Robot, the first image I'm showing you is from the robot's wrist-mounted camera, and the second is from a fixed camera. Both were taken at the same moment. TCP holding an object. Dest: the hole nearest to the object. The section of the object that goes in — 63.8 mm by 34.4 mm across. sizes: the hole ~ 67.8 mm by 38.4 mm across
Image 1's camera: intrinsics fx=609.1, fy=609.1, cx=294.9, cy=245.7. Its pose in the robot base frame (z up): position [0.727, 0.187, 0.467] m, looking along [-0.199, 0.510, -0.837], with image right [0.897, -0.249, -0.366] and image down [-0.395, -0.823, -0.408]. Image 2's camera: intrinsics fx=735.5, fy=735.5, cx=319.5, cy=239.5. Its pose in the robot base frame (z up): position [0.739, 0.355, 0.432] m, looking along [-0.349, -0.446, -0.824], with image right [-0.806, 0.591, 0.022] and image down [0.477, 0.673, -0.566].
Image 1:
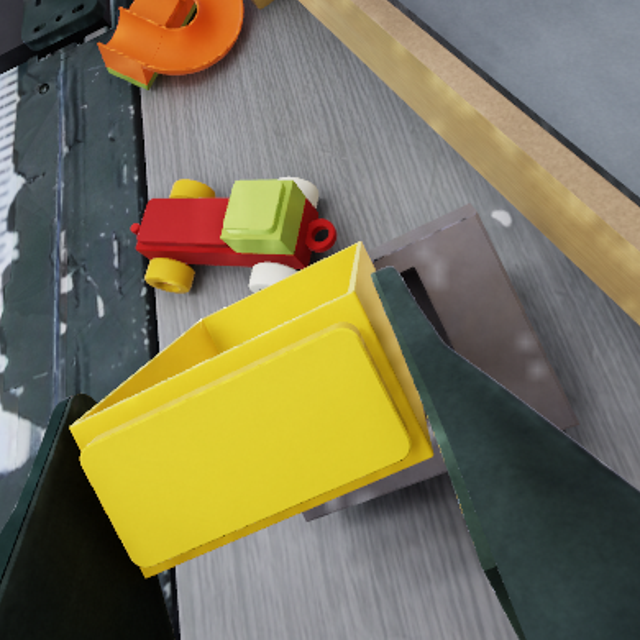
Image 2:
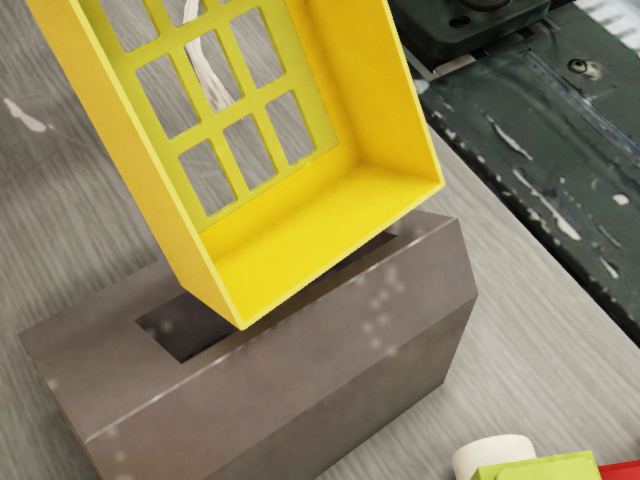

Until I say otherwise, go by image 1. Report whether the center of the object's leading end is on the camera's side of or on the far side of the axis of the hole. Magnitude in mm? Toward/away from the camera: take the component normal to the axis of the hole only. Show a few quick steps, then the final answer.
Image 1: leading end at [300, 325], hole at [351, 351]
Image 2: leading end at [312, 237], hole at [264, 278]
Let g be the gap along the axis, d the offset away from image 1's camera, and s the offset to the right in image 1
s ≈ -20.1 mm
In image 1 it looks -4.3 mm out along the axis: 0.37 g + 0.92 d + 0.11 s = -4.3
In image 2 it looks 5.2 mm out along the axis: 0.92 g + 0.35 d + 0.17 s = 5.2
Solving: g = 12.1 mm, d = -7.1 mm
Answer: camera's side, 7.1 mm
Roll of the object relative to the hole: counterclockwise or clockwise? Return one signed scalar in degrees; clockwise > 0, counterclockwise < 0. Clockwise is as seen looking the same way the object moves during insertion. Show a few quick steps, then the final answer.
Across its leading end, its midline runs from [277, 281] to [322, 369]
Matched to the hole, that would run from [278, 281] to [322, 369]
So it's rolled about 0°
Answer: 0
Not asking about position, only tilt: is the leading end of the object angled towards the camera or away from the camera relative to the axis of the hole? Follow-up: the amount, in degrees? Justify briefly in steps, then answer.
If it were straight, the object would be seen about 21° from end-on
It's seen about 14° from end-on
Its tail end leans 21 - 14 = 7° towards the camera, so its leading end points away from the camera
Answer: away, 7 degrees
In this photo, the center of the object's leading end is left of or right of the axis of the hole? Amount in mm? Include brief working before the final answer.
Leading end at [300, 325], hole at [351, 351]
Gap along the axis ≈ 12.0 mm
Pushed straight in, it lands at [305, 315]
Its miss has a component of 55.6 px left
Scale that way ≈ 2.76 px/mm
Offset = 55.6 / 2.76 = 20.1 mm
Answer: left, 20.1 mm
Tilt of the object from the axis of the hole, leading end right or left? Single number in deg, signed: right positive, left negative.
-1
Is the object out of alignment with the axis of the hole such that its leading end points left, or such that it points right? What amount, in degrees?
left, 1 degree
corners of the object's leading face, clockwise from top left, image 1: [198, 320], [361, 240], [406, 331], [242, 406]
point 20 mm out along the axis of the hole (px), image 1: [346, 373]
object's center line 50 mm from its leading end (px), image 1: [279, 368]
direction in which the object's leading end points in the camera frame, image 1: [0.12, -0.10, 0.99]
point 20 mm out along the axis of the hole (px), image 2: [238, 213]
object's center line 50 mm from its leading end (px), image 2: [232, 50]
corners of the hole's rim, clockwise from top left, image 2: [132, 321], [325, 215], [399, 235], [181, 364]
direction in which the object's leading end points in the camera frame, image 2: [0.35, 0.82, 0.46]
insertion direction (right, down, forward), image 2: [0.31, 0.88, 0.37]
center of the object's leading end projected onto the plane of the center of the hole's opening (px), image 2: [327, 278]
